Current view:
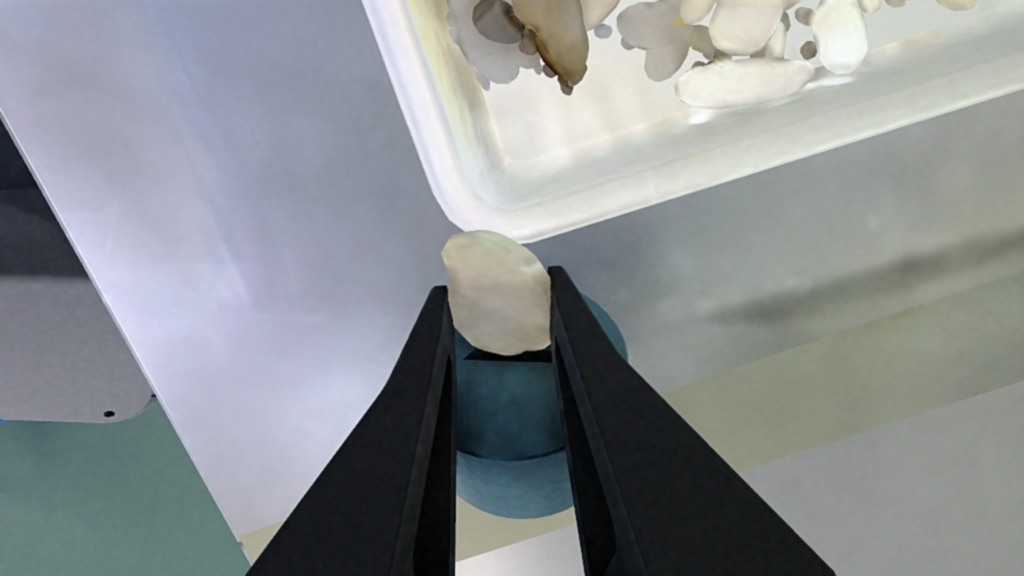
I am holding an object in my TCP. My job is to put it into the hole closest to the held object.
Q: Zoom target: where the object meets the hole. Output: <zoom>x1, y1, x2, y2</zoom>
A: <zoom>390, 180, 650, 440</zoom>
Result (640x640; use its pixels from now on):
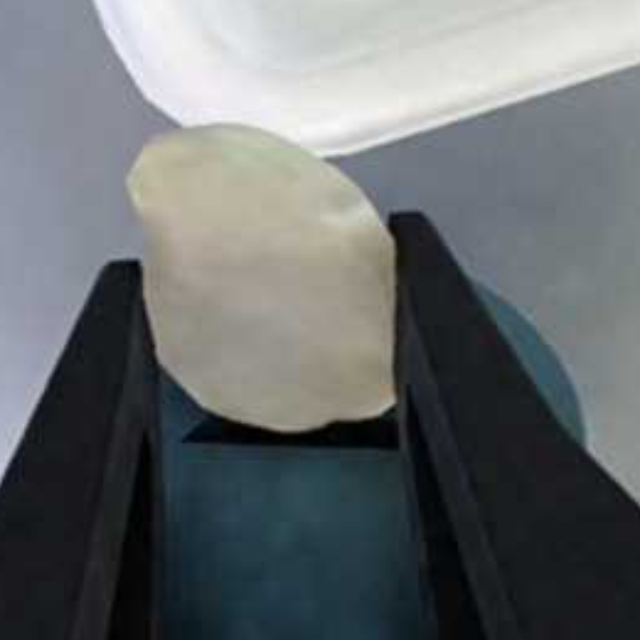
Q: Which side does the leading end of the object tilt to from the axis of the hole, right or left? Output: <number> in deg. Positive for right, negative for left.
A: 4
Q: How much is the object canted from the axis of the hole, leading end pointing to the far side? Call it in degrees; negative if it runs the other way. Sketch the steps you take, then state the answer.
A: If it were straight, the object would be seen about 38° from end-on
It's seen about 30° from end-on
Its tail end leans 38 - 30 = 8° to the near side, so its leading end points to the far side
Answer: 8
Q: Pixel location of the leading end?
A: (306, 424)
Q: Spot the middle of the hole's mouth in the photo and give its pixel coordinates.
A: (307, 431)
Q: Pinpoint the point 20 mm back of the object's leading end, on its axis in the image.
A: (275, 321)
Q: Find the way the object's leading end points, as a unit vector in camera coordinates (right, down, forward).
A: [0.15, 0.58, 0.80]
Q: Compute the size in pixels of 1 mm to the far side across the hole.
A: 7.5
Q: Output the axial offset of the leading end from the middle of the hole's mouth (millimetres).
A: 1.3
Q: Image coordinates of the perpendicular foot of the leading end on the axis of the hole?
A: (306, 424)
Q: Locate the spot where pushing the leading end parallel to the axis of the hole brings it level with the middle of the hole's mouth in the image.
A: (307, 431)
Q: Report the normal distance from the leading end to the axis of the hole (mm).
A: 0.0
